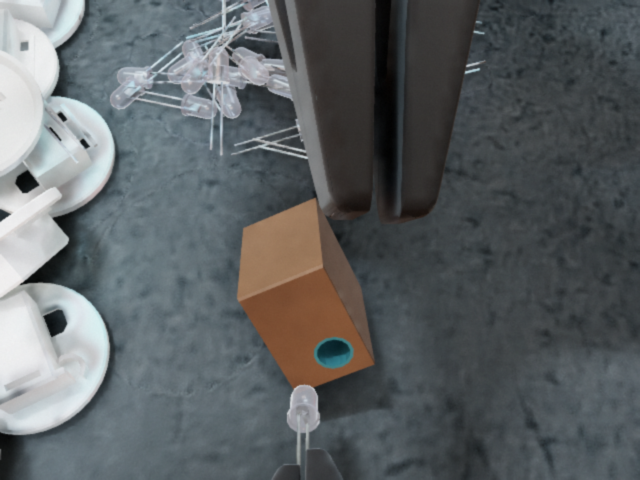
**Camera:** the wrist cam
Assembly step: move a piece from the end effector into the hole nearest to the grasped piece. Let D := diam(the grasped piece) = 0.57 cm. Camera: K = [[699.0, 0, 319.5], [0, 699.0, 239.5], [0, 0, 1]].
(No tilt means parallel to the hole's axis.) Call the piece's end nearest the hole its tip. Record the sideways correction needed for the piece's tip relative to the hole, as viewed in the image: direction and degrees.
Left, 3°
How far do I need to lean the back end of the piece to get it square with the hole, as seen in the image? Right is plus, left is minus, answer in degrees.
3°
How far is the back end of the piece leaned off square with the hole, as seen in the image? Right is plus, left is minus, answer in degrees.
-3°
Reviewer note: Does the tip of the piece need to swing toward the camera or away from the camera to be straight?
The tip needs to swing 8° toward the camera.
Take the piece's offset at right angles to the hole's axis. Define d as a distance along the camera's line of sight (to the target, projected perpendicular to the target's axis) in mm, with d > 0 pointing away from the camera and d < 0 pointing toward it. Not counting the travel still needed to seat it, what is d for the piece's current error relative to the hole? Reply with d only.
2
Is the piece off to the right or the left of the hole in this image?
The left
